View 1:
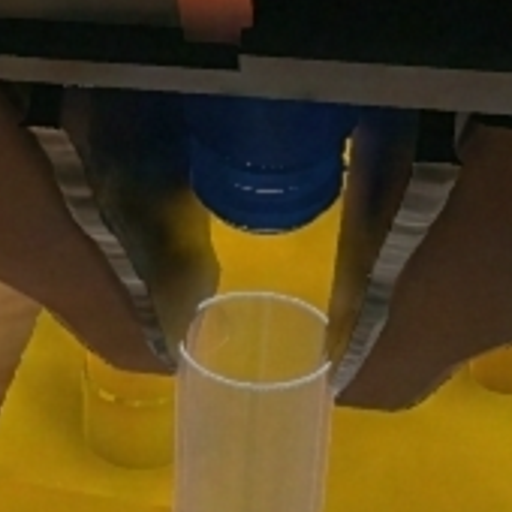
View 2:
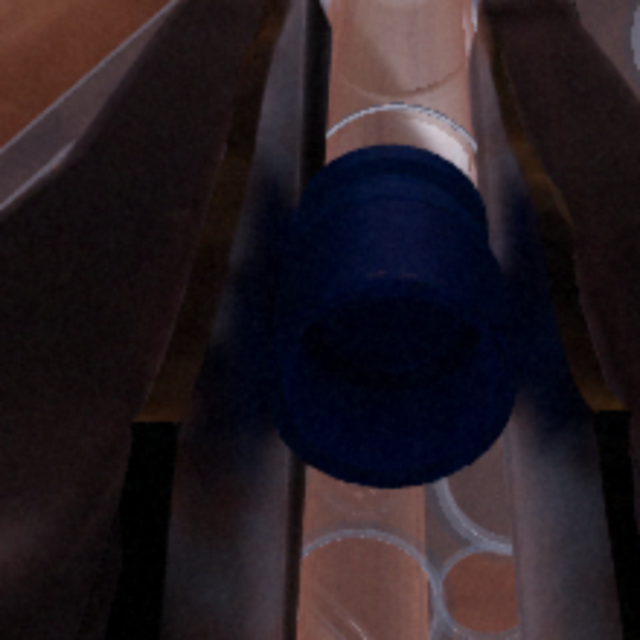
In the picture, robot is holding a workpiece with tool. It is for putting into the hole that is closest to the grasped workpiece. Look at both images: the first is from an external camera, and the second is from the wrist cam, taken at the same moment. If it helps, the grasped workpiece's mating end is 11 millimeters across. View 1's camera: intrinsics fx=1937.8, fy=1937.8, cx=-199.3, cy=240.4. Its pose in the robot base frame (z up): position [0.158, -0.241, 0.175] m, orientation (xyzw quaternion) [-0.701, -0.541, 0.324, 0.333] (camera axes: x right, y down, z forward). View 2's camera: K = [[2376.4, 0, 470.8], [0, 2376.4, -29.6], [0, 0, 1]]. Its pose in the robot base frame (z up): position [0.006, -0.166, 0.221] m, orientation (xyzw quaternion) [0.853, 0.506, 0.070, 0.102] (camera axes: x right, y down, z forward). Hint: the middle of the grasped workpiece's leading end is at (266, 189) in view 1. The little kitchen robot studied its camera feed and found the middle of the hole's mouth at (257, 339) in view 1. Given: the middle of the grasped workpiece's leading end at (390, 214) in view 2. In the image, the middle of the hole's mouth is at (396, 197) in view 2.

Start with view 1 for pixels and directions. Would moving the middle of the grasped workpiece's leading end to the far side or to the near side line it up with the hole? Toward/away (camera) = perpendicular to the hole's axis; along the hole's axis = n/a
near side

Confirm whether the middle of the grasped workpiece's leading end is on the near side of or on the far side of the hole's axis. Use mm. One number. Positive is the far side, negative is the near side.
+3
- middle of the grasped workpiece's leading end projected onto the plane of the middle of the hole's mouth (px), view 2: (393, 149)
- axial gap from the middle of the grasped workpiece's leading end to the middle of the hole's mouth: 12 mm
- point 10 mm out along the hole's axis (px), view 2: (394, 255)

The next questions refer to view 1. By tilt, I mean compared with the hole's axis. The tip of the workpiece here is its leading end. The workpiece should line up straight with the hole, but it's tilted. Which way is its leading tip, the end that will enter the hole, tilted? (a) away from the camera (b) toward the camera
a

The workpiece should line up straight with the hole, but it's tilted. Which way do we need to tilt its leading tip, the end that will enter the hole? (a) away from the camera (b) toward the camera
b
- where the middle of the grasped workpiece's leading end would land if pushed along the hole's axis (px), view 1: (259, 314)
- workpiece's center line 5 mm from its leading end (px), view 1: (268, 140)
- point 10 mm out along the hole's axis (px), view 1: (262, 231)
